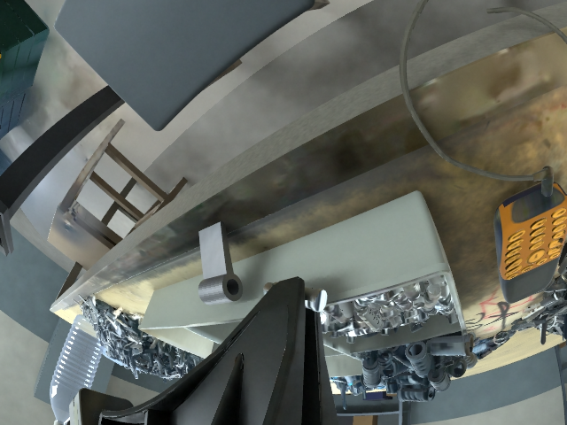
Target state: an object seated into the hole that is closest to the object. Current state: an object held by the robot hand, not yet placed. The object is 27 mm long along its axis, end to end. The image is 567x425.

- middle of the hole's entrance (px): [232, 287]
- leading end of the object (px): [267, 289]
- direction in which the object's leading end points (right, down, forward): [-0.78, 0.02, 0.63]
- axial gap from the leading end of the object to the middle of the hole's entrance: 26.8 mm
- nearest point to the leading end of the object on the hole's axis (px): [274, 277]
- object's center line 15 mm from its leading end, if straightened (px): [296, 283]
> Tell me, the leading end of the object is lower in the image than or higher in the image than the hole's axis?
lower
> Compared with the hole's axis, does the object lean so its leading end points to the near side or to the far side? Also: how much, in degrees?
7° to the far side
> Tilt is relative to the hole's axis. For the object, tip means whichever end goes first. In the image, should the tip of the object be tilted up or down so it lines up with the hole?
down
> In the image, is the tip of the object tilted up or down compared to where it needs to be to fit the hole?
up
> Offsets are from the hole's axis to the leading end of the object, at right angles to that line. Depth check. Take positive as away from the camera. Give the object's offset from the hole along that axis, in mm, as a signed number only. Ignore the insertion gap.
-7.0
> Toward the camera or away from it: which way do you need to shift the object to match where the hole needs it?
Away
